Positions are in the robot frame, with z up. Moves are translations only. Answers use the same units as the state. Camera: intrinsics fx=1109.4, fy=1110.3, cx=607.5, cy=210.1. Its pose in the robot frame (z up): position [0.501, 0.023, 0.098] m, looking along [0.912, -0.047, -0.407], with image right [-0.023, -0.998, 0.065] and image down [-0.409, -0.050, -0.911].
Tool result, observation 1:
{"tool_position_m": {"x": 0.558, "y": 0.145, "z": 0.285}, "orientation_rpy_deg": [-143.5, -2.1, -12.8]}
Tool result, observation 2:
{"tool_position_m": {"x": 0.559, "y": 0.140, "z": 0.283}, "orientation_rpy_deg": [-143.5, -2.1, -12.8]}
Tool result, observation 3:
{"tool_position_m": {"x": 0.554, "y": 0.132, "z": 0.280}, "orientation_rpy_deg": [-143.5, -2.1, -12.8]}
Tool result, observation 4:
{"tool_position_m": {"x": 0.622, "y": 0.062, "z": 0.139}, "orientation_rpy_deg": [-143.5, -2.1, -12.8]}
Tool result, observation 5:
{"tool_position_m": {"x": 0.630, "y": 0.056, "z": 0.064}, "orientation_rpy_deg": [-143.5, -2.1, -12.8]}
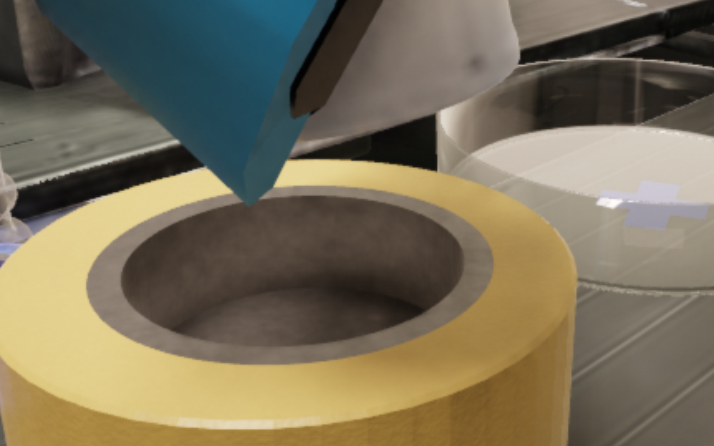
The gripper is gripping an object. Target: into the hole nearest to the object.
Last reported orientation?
[-143.5, -2.1, -12.8]
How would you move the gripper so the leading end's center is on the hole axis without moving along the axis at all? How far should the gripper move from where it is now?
{"x": 0.005, "y": 0.008, "z": 0.000}
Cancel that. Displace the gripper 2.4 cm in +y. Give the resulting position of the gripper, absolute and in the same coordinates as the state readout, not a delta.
{"x": 0.630, "y": 0.080, "z": 0.064}
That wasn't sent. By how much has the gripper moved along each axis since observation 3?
{"x": 0.076, "y": -0.076, "z": -0.216}
